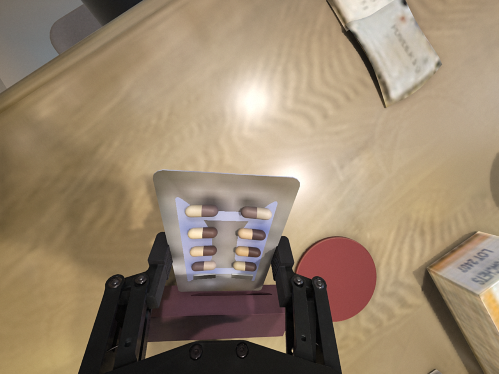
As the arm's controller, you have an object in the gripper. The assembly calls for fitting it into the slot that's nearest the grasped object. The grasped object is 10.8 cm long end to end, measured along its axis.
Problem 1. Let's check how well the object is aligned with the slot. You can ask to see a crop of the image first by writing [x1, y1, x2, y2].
[100, 130, 310, 340]
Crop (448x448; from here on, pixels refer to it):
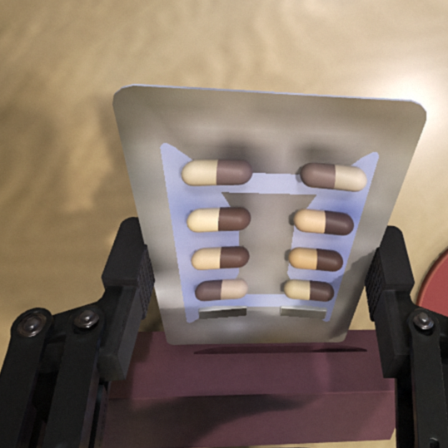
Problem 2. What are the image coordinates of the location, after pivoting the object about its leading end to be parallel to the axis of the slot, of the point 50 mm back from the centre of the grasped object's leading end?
[265, 239]
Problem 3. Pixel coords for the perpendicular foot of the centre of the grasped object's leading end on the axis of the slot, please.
[283, 344]
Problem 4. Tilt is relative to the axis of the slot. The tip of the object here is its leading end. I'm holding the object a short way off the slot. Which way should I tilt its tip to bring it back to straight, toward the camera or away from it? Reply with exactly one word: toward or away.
toward
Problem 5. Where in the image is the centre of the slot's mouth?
[282, 349]
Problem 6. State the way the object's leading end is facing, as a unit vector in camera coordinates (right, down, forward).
[-0.12, 0.75, 0.65]
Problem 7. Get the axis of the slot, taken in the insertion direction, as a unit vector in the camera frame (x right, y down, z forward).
[-0.12, 0.85, 0.52]
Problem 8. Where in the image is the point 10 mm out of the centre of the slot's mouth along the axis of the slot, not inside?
[284, 331]
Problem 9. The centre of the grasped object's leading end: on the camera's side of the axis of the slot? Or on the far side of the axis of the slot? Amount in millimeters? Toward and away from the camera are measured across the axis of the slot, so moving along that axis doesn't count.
0 mm
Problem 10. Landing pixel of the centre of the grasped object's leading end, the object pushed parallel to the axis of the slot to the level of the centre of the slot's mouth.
[257, 348]
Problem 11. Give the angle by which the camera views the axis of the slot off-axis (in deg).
31.6°
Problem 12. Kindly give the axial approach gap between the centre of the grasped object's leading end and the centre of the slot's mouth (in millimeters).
3 mm
